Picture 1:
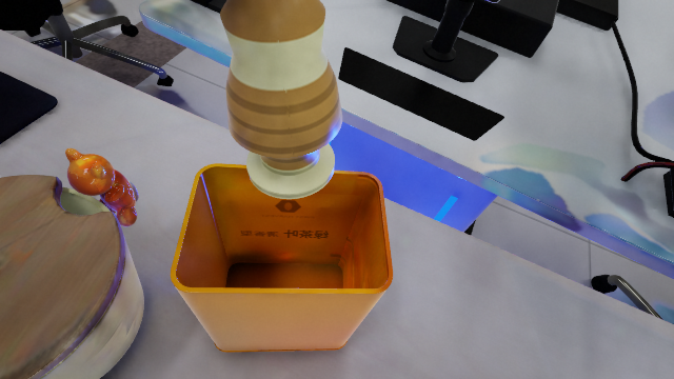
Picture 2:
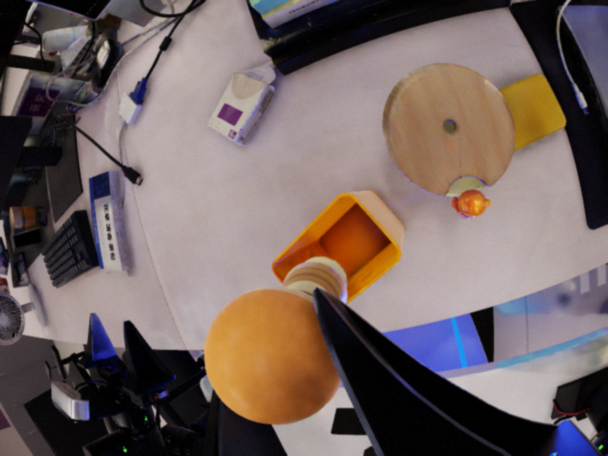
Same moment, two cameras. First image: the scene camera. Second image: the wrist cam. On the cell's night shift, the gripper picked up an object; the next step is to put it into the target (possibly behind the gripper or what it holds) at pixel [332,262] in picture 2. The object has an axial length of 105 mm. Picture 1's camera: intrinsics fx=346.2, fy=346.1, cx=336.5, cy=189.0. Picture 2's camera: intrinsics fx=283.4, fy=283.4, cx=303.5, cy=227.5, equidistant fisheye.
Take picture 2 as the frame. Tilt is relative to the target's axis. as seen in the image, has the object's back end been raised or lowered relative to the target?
it's been raised.
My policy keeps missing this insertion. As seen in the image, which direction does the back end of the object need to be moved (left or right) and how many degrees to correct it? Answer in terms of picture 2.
Left, 7 degrees
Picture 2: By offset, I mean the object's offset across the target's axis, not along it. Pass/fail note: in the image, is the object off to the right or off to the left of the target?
Off to the right
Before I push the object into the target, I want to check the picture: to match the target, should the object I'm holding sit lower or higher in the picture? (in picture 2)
higher
